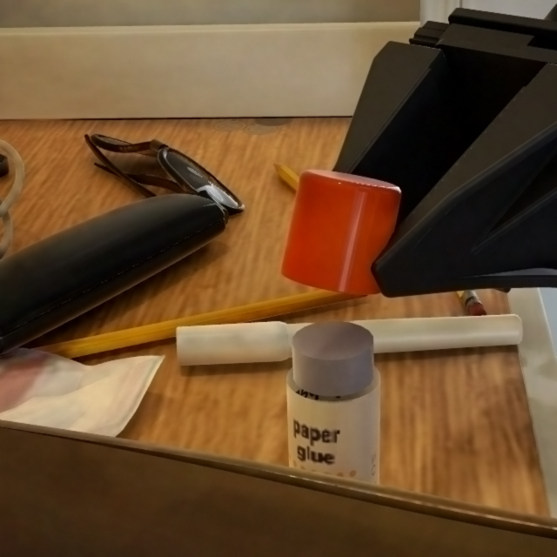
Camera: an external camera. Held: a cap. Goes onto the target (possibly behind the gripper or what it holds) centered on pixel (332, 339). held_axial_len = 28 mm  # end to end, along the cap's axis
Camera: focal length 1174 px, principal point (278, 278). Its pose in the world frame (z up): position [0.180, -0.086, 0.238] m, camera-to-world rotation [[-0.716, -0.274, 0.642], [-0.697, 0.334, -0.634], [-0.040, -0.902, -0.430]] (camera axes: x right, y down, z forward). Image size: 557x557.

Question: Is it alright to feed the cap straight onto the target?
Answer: Not yet. Tilt the cap's top 12 degrees to the left and 16 degrees nearer to the camera, pivoting on its bottom. Then slide it straight on.

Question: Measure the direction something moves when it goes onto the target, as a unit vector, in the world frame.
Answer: [0.00, 0.00, -1.00]

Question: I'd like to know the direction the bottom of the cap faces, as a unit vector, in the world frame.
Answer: [-0.03, 0.33, -0.94]

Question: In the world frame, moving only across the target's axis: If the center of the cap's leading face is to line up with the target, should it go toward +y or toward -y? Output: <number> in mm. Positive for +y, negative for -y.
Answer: 0.0

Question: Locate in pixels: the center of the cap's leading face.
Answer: (331, 282)

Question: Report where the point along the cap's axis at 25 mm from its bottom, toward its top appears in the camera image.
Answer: (348, 187)

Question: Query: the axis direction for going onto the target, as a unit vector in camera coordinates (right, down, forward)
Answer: [0.04, 0.90, 0.43]

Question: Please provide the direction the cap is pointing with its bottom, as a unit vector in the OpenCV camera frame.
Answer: [-0.17, 0.97, 0.17]

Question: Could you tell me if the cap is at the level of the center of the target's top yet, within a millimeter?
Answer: no

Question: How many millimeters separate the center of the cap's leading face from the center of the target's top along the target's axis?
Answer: 17.1 mm

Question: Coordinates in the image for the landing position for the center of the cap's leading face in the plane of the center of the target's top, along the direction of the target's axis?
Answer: (332, 339)

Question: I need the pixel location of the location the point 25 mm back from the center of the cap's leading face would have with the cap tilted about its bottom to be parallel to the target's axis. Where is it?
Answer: (329, 192)

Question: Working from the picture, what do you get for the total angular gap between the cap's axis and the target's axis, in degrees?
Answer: 20 degrees
